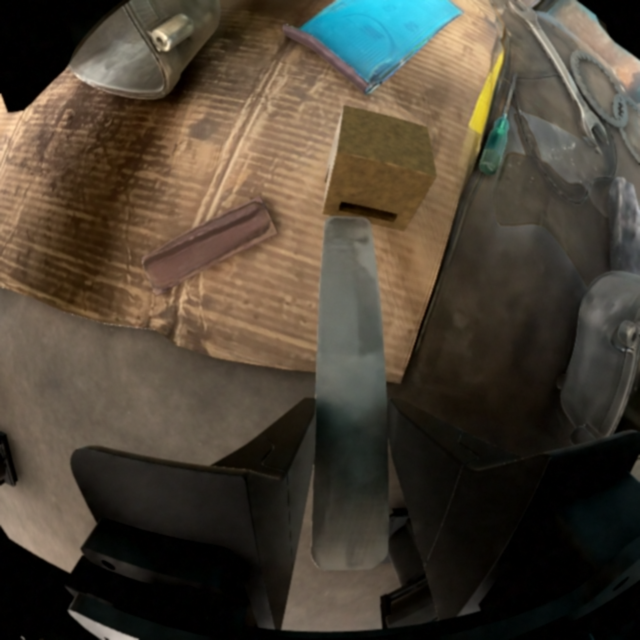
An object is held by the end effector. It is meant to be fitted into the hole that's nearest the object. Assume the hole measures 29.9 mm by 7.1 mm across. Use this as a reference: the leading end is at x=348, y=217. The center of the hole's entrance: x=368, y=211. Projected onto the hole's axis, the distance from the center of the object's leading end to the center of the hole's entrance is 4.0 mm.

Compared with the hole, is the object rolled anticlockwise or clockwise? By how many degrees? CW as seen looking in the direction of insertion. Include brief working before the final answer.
Across its leading end, its midline runs from x=329, y=216 to x=367, y=218
Matched to the hole, that would run from x=329, y=214 to x=366, y=220
So it's rolled about 8° anticlockwise
So: Anticlockwise, 8 deg

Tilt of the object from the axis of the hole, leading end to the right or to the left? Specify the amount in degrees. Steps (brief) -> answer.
Leading end at x=348, y=217
50 mm back along its center line: x=351, y=302
If it were straight, that would be at x=339, y=307
The difference has a component of 11.5 px to the right
At about 2.42 px/mm, that's 11.5 / 2.42 = 4.8 mm
Its rear end leans asin(4.8 / 50) = 6° that way, so its leading end points to the left
So: Left, 6 deg

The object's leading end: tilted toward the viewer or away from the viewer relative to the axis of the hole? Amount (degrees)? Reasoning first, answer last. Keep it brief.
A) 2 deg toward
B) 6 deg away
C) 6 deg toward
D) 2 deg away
Leading end at x=348, y=217
50 mm back along its center line: x=351, y=302
If it were straight, that would be at x=339, y=307
The difference has a component of 5.1 px toward the viewer
At about 1.04 px/mm, that's 5.1 / 1.04 = 4.9 mm
Its rear end leans asin(4.9 / 50) = 6° that way, so its leading end points away from the viewer
So: B

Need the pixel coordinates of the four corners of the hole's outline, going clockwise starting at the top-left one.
x=340, y=201, x=398, y=214, x=394, y=222, x=337, y=210

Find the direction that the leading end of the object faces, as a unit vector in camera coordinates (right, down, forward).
[0.03, -0.88, 0.47]

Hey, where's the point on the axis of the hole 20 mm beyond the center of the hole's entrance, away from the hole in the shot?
x=366, y=243

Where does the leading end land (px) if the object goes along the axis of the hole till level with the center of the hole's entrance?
x=348, y=211
